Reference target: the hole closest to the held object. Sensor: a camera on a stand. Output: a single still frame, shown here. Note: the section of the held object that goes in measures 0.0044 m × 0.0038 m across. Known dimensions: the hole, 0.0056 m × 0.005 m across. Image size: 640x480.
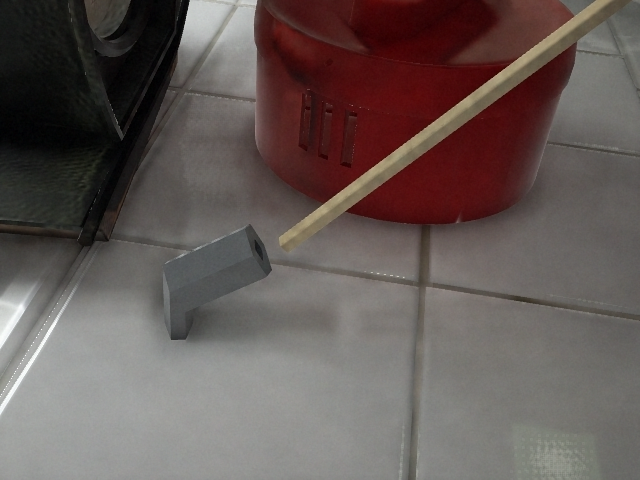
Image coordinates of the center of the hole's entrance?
(258, 249)
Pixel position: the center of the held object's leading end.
(283, 245)
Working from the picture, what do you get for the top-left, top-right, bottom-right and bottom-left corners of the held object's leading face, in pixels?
(278, 236), (287, 244), (288, 253), (279, 246)
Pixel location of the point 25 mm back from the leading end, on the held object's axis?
(352, 194)
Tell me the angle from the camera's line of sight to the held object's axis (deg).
69
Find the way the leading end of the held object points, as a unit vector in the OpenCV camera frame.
[-0.76, 0.56, 0.32]
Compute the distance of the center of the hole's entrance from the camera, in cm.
22.5 cm
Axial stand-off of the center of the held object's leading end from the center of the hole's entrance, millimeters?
6.9 mm
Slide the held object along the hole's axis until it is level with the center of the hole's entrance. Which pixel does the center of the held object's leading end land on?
(261, 254)
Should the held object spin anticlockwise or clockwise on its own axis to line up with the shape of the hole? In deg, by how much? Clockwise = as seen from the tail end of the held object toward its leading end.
Hard to tell from this view: somewhere between 22° clockwise and 8° anticlockwise. I'd look again from closer, or from another side.
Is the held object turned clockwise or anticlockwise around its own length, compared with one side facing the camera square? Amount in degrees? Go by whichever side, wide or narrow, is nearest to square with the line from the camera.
Unclear from this view: probably between 13° anticlockwise and 43° anticlockwise. A closer look or another angle would help.
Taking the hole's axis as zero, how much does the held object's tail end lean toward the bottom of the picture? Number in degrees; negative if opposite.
-12
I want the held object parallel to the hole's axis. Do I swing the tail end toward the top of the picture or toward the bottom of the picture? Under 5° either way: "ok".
down
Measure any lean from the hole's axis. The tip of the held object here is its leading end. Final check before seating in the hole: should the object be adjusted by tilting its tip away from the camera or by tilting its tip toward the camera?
It should be adjusted by tilting its tip 9° toward the camera.
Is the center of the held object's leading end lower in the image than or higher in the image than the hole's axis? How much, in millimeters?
1.6 mm lower
